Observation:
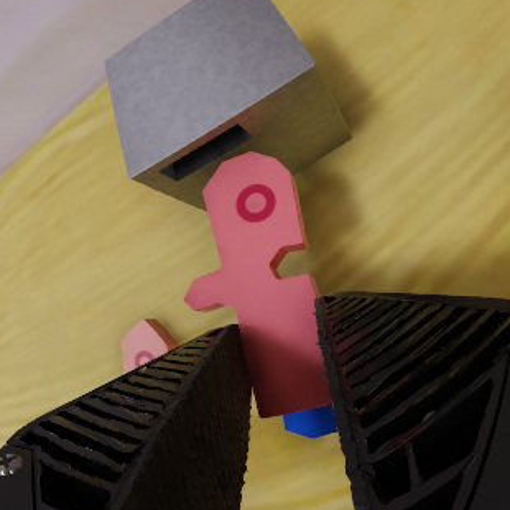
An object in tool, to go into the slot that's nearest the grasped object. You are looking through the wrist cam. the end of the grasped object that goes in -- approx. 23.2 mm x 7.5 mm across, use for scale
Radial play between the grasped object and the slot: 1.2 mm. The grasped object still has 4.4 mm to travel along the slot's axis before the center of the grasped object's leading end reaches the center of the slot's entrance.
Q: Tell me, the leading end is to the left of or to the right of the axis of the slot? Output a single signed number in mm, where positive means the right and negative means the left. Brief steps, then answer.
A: Leading end at [242, 161], slot at [205, 154]
Gap along the axis ≈ 4.4 mm
Pushed straight in, it lands at [236, 148]
Its miss has a component of 30.8 px to the right
Scale that way ≈ 3.67 px/mm
Offset = 30.8 / 3.67 = 8.4 mm
So: 8.4
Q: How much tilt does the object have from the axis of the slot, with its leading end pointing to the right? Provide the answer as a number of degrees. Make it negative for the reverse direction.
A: 10
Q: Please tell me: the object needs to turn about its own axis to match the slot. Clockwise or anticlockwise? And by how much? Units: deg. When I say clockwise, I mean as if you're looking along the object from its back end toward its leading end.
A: 8° anticlockwise
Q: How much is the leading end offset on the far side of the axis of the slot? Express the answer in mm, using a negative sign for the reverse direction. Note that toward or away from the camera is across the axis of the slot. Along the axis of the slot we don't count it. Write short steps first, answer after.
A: Leading end at [242, 161], slot at [205, 154]
Gap along the axis ≈ 4.4 mm
Pushed straight in, it lands at [236, 148]
Its miss has a component of 5.6 px further from the camera
Scale that way ≈ 1.81 px/mm
Offset = 5.6 / 1.81 = 3.1 mm
So: 3.1
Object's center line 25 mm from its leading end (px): [263, 247]
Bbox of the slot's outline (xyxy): [157, 123, 252, 181]
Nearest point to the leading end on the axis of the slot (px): [210, 168]
